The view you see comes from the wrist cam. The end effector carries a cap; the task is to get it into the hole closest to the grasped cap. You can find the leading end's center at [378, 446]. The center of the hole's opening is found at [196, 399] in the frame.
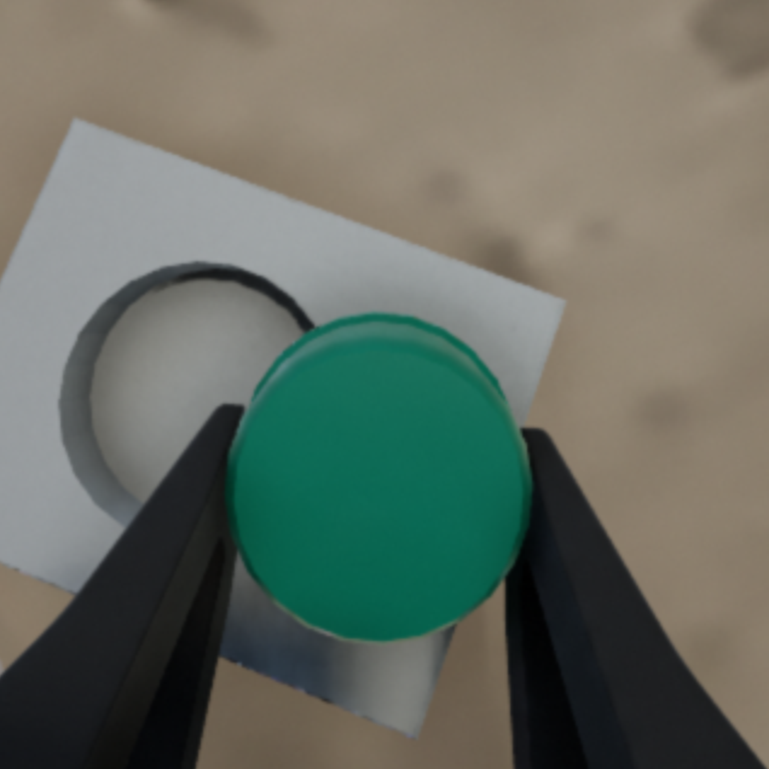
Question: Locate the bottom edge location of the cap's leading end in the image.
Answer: [378, 582]

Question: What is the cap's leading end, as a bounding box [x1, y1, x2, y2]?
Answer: [244, 310, 513, 582]

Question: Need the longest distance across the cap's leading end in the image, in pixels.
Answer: 271

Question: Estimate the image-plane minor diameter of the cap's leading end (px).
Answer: 268

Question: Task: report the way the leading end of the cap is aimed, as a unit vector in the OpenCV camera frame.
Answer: [0.00, 0.02, 1.00]

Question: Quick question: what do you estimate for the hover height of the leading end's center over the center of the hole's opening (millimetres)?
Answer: 8

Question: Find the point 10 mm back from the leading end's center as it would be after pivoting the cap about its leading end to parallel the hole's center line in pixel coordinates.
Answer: [377, 458]

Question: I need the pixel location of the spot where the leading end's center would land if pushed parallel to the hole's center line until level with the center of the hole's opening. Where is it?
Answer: [379, 437]

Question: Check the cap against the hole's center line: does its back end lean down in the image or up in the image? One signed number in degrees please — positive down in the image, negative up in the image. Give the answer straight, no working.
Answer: 7

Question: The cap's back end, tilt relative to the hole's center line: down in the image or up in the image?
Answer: Down

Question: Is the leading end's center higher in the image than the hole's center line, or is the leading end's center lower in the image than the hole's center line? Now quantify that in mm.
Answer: 5 mm lower

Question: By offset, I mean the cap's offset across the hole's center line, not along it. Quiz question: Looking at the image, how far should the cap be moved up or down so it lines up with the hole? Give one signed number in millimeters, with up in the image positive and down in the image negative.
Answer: +5 mm
